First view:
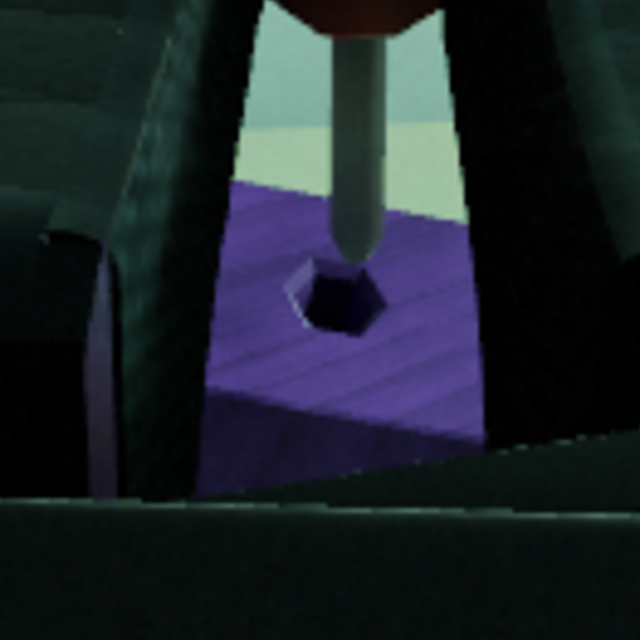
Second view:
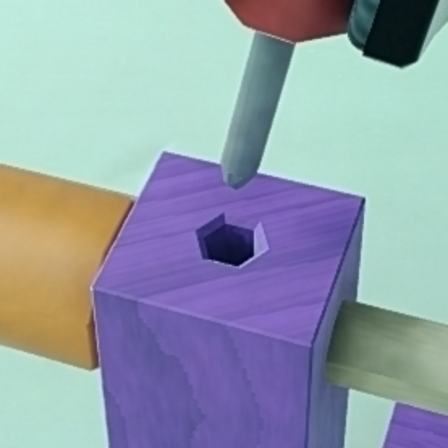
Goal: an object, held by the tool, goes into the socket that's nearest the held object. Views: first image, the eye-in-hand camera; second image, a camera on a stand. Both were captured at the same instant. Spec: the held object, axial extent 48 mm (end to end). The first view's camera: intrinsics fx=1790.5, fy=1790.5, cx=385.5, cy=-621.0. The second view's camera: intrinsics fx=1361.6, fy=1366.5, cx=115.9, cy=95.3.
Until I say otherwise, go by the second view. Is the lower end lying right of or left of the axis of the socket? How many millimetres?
0.3 mm right
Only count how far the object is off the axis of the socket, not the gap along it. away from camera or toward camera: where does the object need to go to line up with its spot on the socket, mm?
toward camera, 2.5 mm
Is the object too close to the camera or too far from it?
Too far
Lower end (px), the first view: (356, 255)
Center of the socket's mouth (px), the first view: (335, 295)
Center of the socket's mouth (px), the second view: (231, 240)
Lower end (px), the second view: (234, 183)
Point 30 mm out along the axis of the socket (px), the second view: (230, 19)
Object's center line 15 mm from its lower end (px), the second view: (264, 76)
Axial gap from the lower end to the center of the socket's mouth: 6.1 mm
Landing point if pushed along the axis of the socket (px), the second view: (234, 223)
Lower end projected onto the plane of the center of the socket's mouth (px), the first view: (340, 321)
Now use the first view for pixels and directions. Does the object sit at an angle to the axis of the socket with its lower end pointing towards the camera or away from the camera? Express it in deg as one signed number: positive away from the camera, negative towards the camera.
6
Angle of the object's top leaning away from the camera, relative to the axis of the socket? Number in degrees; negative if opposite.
-6
